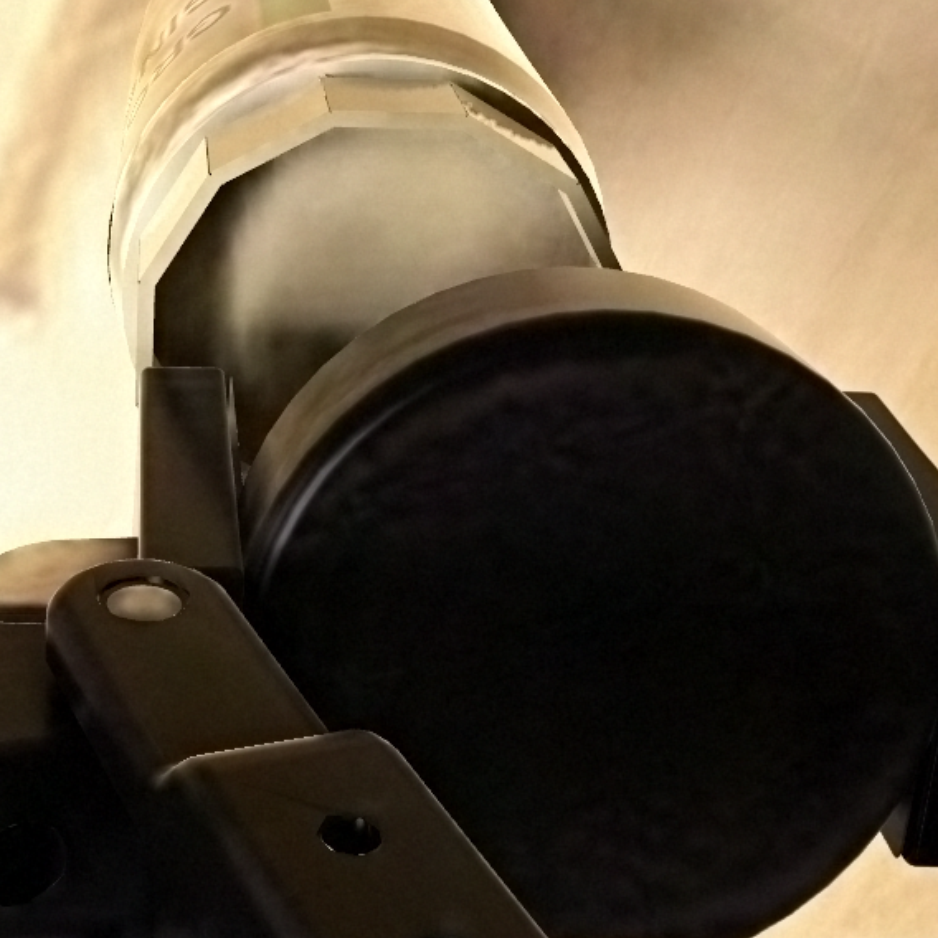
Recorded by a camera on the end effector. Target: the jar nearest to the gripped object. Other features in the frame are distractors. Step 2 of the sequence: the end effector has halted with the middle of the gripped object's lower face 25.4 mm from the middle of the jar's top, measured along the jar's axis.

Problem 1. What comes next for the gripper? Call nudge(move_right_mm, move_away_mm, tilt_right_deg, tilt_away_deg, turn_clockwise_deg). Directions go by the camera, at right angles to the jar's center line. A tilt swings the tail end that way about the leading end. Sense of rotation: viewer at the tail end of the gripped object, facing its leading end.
nudge(-6.7, -11.2, -3, 7, 0)

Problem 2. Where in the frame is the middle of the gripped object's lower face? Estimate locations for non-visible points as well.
x=549, y=582

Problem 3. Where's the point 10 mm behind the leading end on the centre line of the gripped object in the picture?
x=579, y=636

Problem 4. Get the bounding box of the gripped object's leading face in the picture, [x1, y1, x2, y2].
[221, 261, 874, 882]

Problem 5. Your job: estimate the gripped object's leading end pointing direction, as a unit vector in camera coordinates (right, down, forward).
[-0.02, -0.21, 0.98]

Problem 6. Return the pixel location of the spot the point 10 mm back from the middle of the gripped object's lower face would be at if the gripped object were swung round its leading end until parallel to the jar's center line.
x=576, y=653

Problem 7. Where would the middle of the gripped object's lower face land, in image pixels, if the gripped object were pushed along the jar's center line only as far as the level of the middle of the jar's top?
x=494, y=439
